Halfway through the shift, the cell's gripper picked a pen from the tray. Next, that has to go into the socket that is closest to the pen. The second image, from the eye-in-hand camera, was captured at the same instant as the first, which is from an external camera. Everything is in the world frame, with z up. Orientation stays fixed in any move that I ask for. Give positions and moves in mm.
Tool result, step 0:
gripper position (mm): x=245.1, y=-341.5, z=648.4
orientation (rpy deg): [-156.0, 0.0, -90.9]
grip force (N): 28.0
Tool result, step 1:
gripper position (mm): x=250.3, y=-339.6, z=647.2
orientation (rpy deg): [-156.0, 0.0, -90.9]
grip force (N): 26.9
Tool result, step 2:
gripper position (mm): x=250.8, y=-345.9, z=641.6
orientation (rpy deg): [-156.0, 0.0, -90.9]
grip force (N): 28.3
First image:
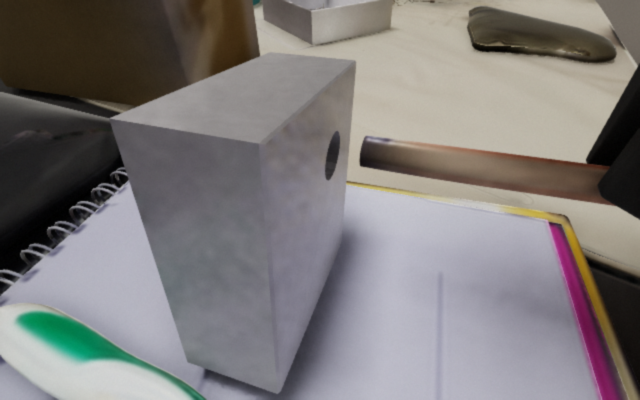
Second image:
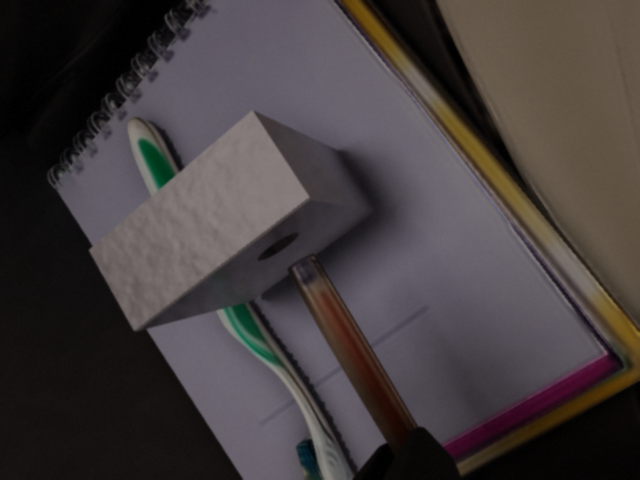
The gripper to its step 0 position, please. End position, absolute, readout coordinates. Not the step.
x=245.1, y=-341.5, z=648.4
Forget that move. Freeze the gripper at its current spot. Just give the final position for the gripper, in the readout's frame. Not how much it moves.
x=250.8, y=-345.9, z=641.6
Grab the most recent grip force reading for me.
28.3 N
